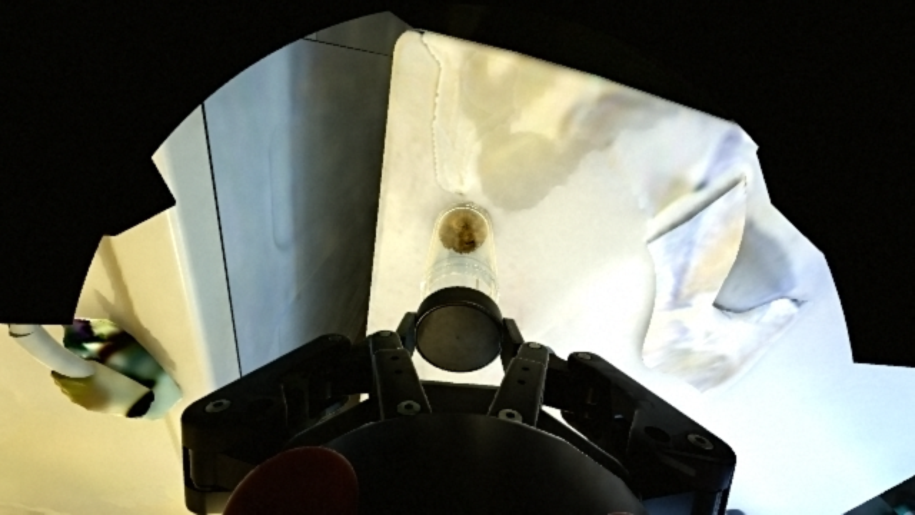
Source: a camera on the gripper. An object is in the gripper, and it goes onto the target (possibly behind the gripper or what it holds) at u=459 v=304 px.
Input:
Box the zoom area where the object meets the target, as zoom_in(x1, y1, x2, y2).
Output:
zoom_in(390, 240, 540, 390)
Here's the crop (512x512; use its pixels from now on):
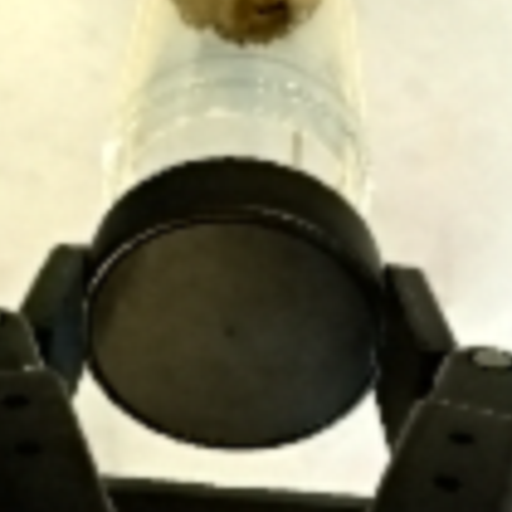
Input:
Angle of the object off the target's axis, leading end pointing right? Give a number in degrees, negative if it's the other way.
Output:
0
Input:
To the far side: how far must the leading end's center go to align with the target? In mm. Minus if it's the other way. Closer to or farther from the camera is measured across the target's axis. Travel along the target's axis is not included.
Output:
-11.4
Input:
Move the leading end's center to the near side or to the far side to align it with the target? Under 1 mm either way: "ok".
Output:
Near side
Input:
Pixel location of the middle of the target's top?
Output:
(234, 218)
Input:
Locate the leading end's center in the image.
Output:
(235, 281)
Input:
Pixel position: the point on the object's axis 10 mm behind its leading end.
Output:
(232, 320)
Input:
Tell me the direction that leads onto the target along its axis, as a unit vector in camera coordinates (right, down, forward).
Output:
[0.06, -0.49, 0.87]
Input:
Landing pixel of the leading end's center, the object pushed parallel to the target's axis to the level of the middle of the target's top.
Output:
(235, 271)
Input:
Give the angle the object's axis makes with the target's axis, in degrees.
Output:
3°
